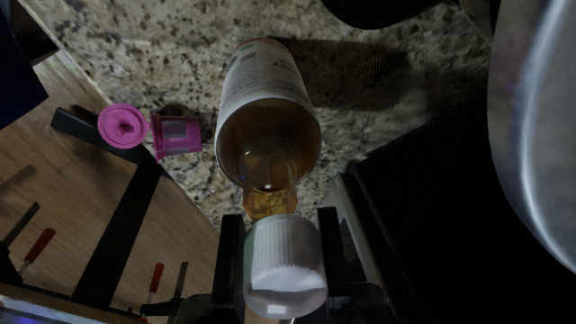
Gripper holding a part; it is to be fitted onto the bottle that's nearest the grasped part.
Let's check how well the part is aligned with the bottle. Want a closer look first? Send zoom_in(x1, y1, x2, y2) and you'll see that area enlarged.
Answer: zoom_in(160, 104, 380, 324)
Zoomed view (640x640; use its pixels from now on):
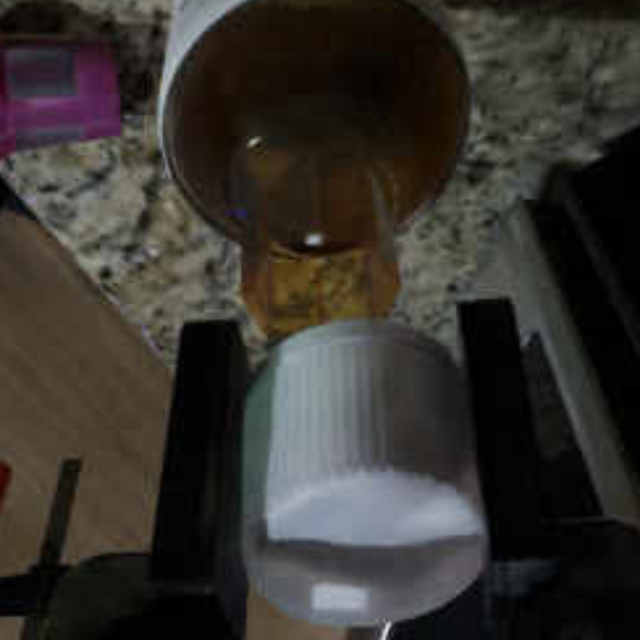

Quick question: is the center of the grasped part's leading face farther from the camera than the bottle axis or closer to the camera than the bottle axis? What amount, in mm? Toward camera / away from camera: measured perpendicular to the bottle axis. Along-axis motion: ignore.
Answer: Closer, 0.8 mm

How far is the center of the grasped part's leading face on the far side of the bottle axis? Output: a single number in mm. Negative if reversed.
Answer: -0.8

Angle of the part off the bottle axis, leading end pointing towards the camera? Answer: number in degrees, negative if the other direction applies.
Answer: 2
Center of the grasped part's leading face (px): [354, 399]
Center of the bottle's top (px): [321, 292]
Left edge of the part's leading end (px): [243, 411]
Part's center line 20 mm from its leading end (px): [368, 525]
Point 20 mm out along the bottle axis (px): [329, 382]
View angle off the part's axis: 48°
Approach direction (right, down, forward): [-0.10, -0.53, 0.84]
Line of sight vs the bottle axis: 40°
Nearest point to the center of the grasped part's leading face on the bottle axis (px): [331, 406]
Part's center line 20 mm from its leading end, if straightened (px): [368, 521]
